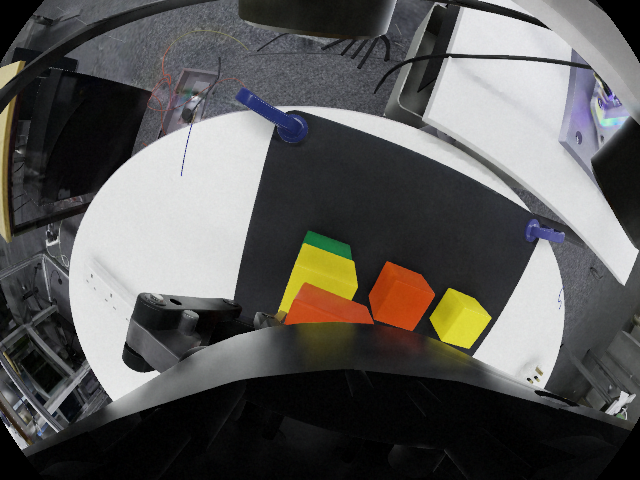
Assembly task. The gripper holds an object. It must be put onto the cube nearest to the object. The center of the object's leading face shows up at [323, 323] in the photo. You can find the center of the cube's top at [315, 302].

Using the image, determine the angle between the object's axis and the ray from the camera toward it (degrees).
21.0 degrees
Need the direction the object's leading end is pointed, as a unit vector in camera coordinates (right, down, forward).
[0.06, -0.03, 1.00]
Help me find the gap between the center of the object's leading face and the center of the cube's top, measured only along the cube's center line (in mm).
11.5 mm
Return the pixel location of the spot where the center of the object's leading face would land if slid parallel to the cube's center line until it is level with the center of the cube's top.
[323, 315]
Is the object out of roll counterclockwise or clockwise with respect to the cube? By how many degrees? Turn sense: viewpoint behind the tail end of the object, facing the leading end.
clockwise, 1.2 degrees
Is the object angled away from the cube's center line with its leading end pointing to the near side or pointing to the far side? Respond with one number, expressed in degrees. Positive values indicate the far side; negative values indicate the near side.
15.3
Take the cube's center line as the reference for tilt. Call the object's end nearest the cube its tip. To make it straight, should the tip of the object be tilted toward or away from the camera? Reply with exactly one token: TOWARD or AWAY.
TOWARD
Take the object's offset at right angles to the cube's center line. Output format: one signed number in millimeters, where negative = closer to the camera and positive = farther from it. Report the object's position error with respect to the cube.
10.6
